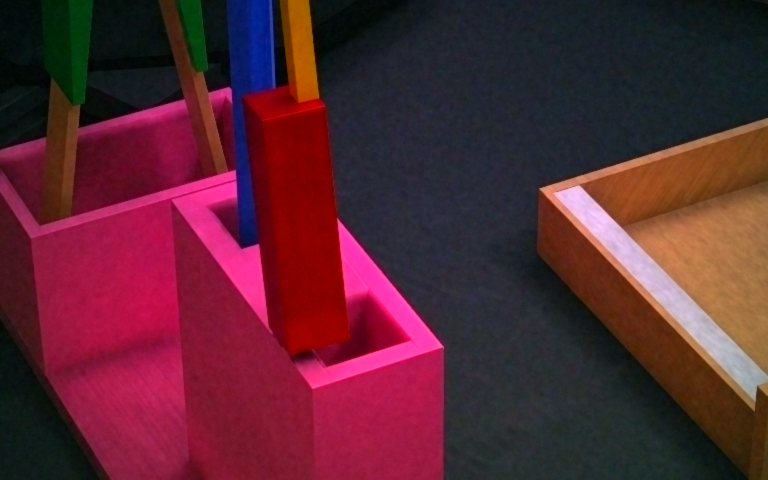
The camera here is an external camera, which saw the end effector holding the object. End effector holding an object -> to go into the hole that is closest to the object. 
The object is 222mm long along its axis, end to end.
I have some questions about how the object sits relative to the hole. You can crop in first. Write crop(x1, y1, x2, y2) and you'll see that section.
crop(170, 170, 470, 470)
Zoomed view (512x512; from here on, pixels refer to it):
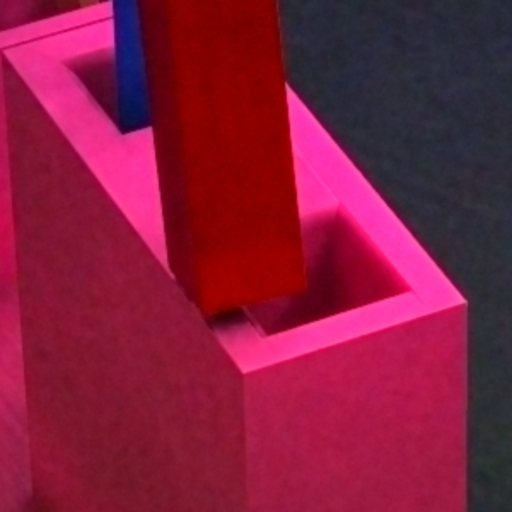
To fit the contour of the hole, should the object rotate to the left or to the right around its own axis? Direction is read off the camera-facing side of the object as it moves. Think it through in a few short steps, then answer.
Across its leading end, its midline runs from (185, 292) to (289, 266)
Matched to the hole, that would run from (187, 295) to (287, 264)
So it's rolled about 5° to the left
Answer: Right
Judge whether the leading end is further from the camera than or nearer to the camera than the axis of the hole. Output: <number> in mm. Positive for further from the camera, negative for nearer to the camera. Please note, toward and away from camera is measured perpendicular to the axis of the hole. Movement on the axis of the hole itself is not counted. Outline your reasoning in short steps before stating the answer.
Leading end at (237, 279), hole at (301, 267)
Gap along the axis ≈ 3.1 mm
Pushed straight in, it lands at (238, 297)
Its miss has a component of 27.6 px nearer to the camera
Scale that way ≈ 4.51 px/mm
Offset = 27.6 / 4.51 = 6.1 mm
Answer: -6.1
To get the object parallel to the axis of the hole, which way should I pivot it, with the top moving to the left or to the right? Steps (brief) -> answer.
Leading end at (237, 279)
30 mm back along its center line: (215, 85)
If it were straight, that would be at (231, 101)
The difference has a component of 15.1 px to the left
At about 7.52 px/mm, that's 15.1 / 7.52 = 2.0 mm
Its top leans asin(2.0 / 30) = 4° that way, so its leading end points to the right
Answer: Right
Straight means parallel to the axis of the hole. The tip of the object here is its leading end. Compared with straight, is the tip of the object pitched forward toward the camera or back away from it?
The tip is pitched forward toward the camera.
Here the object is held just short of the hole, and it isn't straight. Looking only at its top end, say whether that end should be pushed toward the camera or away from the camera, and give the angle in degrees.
Toward the camera, 9°
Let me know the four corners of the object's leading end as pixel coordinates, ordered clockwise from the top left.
(168, 268), (270, 242), (307, 290), (203, 317)
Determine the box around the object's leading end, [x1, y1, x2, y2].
[168, 242, 307, 317]
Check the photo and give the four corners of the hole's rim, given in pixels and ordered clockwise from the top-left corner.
(196, 246), (338, 202), (408, 289), (263, 335)
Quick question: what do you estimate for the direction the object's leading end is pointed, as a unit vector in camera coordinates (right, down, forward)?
[0.08, 0.88, 0.47]
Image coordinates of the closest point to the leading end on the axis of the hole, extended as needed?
(301, 250)
